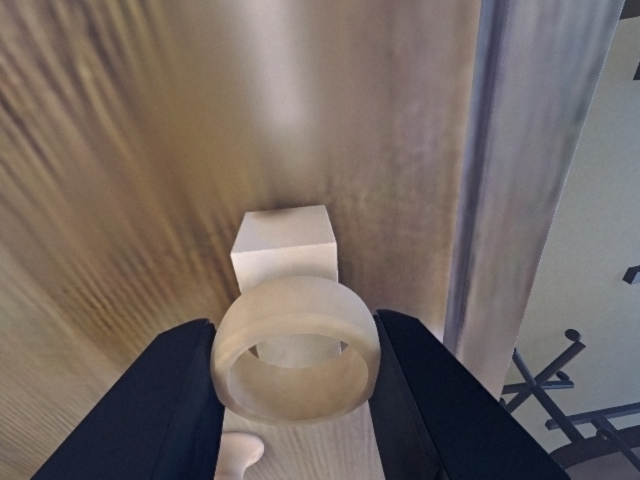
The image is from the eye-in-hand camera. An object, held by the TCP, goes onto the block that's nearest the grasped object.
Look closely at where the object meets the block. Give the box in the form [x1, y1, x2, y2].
[90, 120, 400, 430]
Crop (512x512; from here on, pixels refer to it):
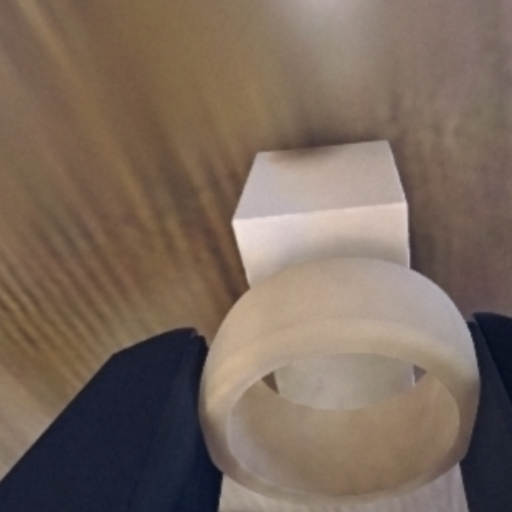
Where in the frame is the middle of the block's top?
[340, 338]
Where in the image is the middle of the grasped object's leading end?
[344, 348]
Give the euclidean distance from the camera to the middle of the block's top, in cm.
9.2 cm
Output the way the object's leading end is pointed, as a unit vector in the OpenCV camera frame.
[-0.08, -0.49, 0.87]
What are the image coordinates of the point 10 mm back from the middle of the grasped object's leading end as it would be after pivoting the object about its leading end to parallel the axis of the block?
[346, 400]
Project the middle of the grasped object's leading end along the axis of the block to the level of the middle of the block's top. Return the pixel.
[343, 308]
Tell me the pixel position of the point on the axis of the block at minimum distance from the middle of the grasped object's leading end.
[341, 380]
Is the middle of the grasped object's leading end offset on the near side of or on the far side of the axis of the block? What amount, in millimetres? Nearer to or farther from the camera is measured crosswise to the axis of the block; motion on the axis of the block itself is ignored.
8.0 mm to the near side
